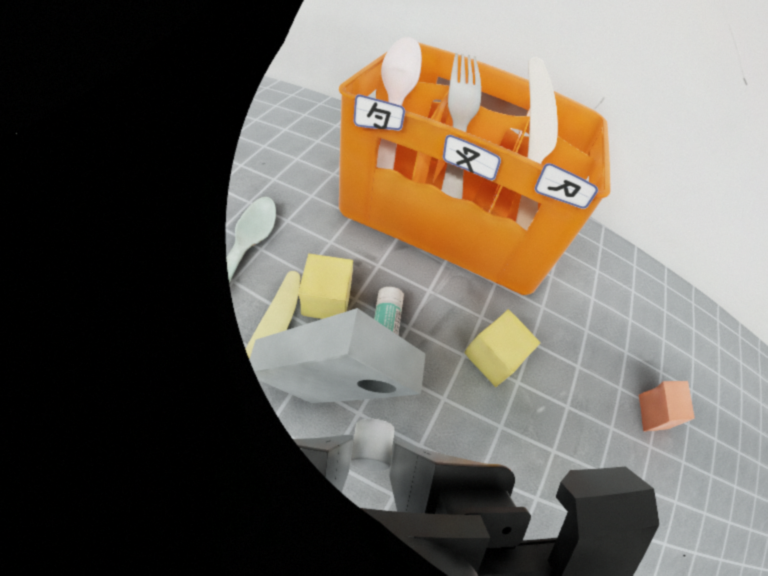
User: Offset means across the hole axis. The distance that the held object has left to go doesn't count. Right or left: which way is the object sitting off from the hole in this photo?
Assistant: right
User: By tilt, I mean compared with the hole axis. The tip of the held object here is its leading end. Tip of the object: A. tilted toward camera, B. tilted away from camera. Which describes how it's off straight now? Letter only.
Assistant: B
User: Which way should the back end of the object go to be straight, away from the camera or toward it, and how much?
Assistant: Away from the camera, 13 degrees.
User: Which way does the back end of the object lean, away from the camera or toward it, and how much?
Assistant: Toward the camera, 13 degrees.
